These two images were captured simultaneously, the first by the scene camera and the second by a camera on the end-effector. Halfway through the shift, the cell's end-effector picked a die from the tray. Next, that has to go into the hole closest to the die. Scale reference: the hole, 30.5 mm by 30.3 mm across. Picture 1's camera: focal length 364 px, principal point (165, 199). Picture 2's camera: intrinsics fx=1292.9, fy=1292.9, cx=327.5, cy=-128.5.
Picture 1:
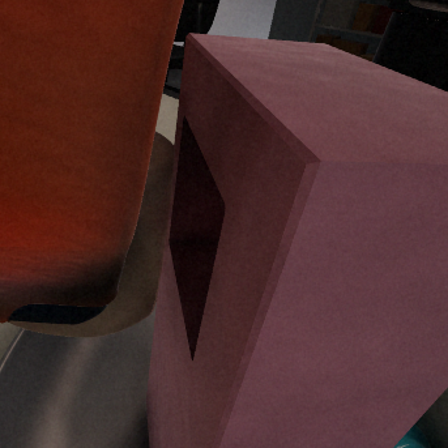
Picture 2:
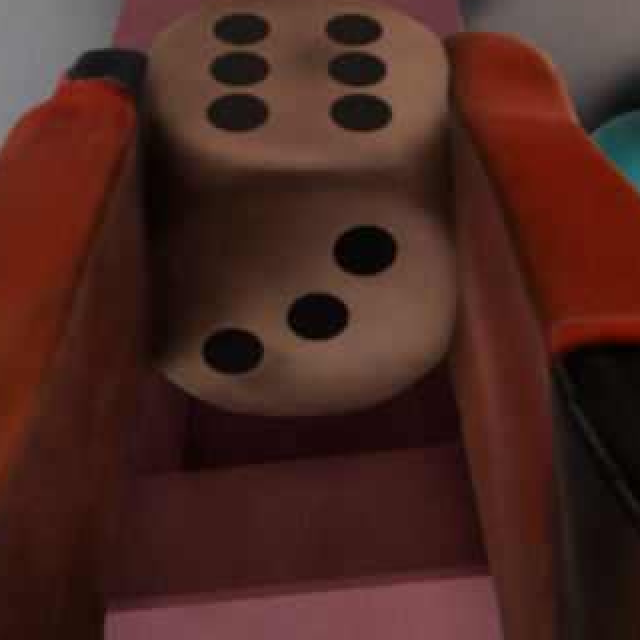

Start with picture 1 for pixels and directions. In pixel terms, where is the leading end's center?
(164, 227)
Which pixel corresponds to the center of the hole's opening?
(187, 229)
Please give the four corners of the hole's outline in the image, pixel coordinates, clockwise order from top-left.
(183, 113), (226, 206), (192, 364), (168, 241)
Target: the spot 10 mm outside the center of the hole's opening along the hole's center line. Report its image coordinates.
(129, 229)
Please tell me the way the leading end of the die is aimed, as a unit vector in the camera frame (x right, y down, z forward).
[0.99, 0.13, 0.03]
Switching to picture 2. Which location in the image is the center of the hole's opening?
(296, 335)
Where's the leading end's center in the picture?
(293, 306)
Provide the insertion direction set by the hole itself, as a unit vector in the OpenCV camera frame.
[0.14, 0.90, 0.42]
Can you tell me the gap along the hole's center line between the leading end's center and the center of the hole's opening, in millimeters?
4.0 mm
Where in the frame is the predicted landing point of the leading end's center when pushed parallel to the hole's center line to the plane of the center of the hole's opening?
(299, 336)
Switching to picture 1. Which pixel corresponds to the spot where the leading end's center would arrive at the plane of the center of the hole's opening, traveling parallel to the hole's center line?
(187, 227)
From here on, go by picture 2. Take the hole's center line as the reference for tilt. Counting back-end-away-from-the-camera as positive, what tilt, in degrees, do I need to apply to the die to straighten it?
4 degrees
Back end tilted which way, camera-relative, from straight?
Toward the camera.
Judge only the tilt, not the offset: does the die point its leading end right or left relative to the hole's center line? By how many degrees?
left, 9°
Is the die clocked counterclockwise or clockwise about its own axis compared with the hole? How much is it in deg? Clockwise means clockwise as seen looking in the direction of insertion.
counterclockwise, 1°
